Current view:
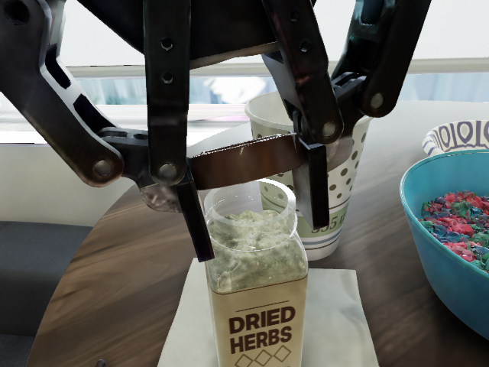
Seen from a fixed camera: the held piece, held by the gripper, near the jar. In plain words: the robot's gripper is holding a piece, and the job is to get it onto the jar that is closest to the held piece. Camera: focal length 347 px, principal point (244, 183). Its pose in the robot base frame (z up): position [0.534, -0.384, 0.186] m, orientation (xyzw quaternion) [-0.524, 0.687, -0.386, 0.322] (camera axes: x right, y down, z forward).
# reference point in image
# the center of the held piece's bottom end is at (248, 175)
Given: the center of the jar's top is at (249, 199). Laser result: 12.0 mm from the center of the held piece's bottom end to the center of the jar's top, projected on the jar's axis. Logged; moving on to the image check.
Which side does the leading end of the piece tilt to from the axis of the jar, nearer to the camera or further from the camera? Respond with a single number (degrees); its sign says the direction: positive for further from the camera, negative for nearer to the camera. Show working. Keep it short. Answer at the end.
If it were straight, the piece would be seen about 62° from end-on
It's seen about 84° from end-on
Its tail end leans 84 - 62 = 22° further from the camera, so its leading end points nearer to the camera
Final answer: -22
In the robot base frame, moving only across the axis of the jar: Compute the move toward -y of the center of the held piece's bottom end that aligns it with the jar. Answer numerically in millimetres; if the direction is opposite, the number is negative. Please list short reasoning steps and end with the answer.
Move to the right ≈ 0.2 mm, along [-0.24, -0.97, 0.00]
Move further from the camera ≈ 1.2 mm, along [0.97, -0.24, 0.00]
y: 0.2 × -0.97 + 1.2 × -0.24 = -0.5 mm
Final answer: +0.5
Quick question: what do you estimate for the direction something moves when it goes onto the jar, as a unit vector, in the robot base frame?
[0.00, 0.00, -1.00]
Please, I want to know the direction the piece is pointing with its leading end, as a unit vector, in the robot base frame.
[-0.41, -0.10, -0.91]
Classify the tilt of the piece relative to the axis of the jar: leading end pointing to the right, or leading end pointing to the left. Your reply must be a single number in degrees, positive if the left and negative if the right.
-11
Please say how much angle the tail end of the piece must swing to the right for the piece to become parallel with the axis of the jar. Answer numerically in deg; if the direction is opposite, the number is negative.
+11
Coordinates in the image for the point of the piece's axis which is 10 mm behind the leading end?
(242, 150)
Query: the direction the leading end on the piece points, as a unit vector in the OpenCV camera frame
[0.23, 0.97, 0.12]
